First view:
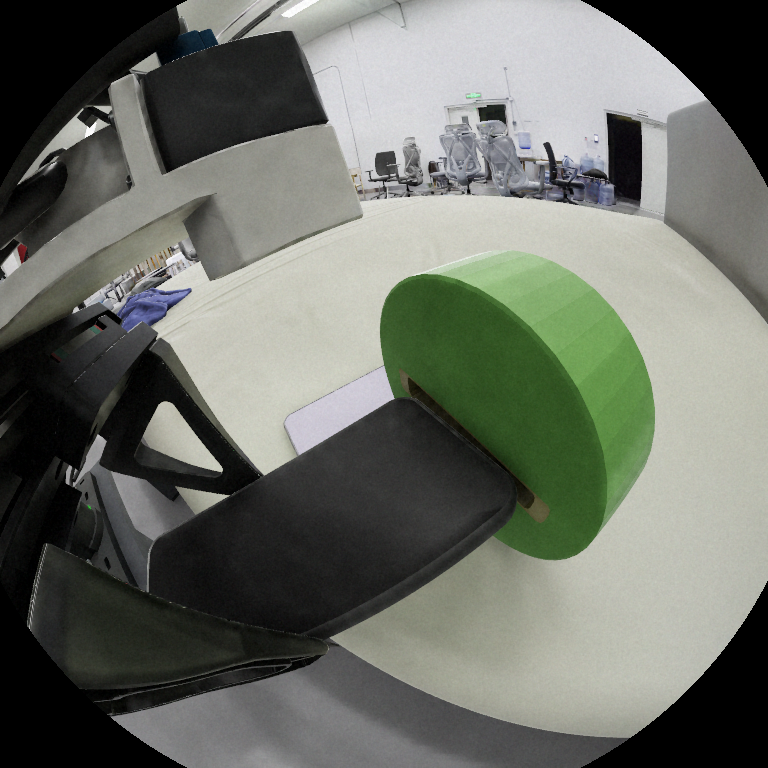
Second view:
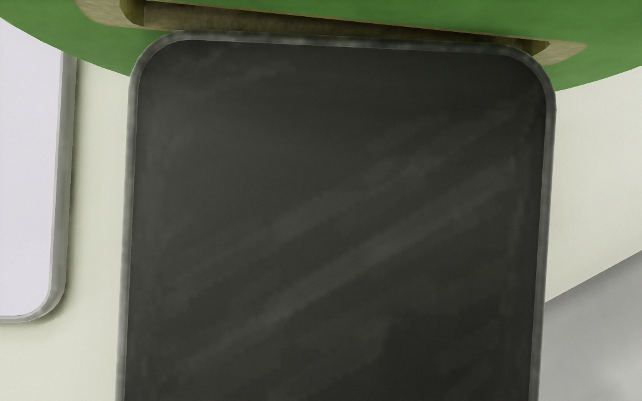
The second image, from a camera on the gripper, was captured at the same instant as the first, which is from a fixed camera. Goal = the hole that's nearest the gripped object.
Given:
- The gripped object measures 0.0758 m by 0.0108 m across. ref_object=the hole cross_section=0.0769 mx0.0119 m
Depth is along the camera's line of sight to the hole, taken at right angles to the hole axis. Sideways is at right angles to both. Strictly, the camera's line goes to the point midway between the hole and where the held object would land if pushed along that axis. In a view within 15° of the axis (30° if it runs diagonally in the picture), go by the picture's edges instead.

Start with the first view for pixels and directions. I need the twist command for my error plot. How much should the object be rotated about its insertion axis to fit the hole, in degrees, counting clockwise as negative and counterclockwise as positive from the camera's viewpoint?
-9°
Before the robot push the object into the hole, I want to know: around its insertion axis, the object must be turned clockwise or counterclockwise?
Clockwise
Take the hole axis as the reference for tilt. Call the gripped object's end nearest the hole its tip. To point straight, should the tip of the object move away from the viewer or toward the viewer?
away
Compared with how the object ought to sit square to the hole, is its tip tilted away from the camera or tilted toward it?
Toward it
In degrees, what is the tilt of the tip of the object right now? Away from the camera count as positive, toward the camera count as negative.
-4°
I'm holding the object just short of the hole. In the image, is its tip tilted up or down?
Up
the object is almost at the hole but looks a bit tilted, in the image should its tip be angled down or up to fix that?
its tip should be angled down.
